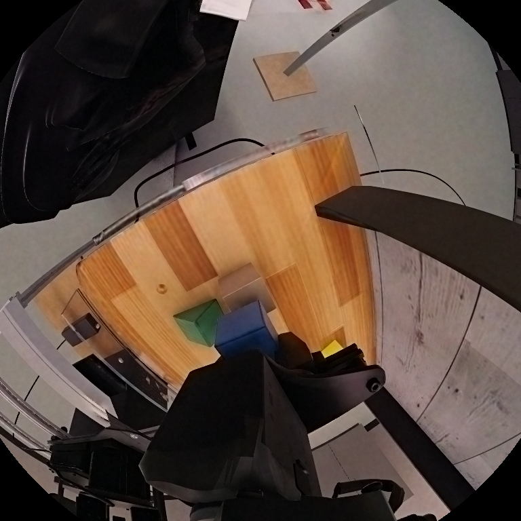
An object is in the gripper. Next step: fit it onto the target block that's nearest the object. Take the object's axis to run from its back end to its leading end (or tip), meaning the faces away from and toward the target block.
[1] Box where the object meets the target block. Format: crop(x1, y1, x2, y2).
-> crop(200, 270, 340, 410)
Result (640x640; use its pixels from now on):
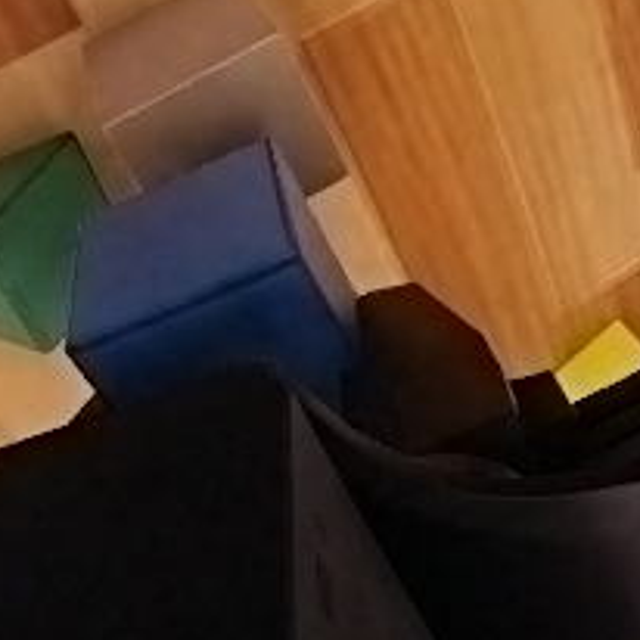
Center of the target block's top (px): [233, 155]
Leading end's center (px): [268, 333]
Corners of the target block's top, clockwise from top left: [97, 129], [282, 29], [355, 177], [189, 267]
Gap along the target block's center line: 18.3 mm
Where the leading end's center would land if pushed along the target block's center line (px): [236, 259]
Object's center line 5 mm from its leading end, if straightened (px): [278, 355]
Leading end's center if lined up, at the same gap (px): [267, 225]
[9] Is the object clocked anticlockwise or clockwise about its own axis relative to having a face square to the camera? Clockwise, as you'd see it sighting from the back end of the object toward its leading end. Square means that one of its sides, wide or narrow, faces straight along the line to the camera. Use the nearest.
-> Anticlockwise
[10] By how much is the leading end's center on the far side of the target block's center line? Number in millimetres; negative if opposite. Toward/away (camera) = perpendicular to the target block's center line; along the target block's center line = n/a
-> 18.9
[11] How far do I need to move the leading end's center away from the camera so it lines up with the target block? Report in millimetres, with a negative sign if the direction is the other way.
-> -18.9
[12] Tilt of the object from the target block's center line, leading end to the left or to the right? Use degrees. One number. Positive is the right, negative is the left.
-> 8
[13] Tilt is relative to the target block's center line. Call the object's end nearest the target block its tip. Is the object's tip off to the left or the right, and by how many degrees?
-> The right, 8°
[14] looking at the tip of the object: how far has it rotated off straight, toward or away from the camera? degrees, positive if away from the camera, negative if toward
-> +7°
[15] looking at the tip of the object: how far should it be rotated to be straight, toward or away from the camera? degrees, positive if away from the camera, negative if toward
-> -7°
